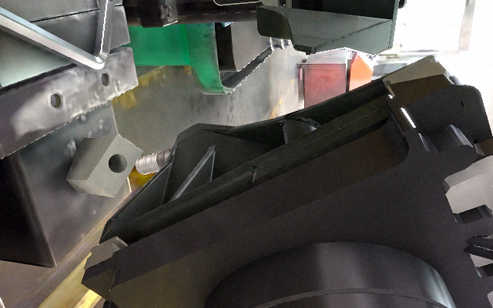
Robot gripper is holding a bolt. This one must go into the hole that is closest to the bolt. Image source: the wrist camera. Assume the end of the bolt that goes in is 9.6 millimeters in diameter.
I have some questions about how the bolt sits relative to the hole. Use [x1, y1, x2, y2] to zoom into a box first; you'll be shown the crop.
[90, 110, 190, 210]
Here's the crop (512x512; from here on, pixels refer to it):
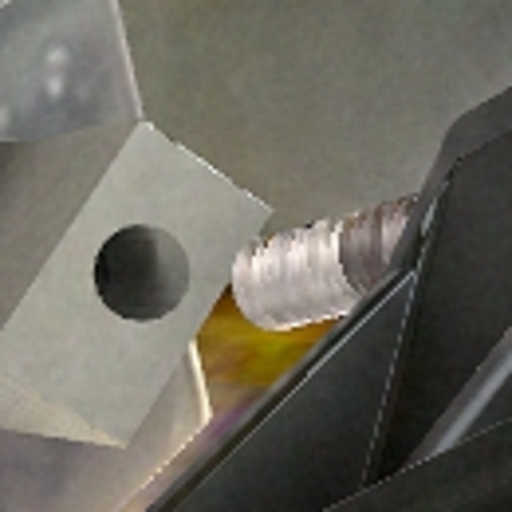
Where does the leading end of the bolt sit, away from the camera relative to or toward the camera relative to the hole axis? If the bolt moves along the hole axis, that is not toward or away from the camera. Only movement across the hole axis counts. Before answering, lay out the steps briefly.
Leading end at [264, 285], hole at [142, 272]
Gap along the axis ≈ 21.0 mm
Pushed straight in, it lands at [187, 287]
Its miss has a component of 44.9 px away from the camera
Scale that way ≈ 8.88 px/mm
Offset = 44.9 / 8.88 = 5.1 mm
Final answer: away
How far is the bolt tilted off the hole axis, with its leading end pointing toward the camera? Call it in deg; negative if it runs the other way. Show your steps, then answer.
If it were straight, the bolt would be seen about 23° from end-on
It's seen about 39° from end-on
Its rear end leans 39 - 23 = 16° away from the camera, so its leading end points toward the camera
Final answer: 16
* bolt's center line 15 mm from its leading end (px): [360, 260]
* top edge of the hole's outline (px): [140, 223]
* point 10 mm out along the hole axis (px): [176, 271]
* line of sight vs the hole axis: 20 degrees
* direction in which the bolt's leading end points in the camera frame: [-0.79, 0.19, 0.58]
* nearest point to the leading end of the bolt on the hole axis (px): [216, 269]
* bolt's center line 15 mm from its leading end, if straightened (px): [327, 284]
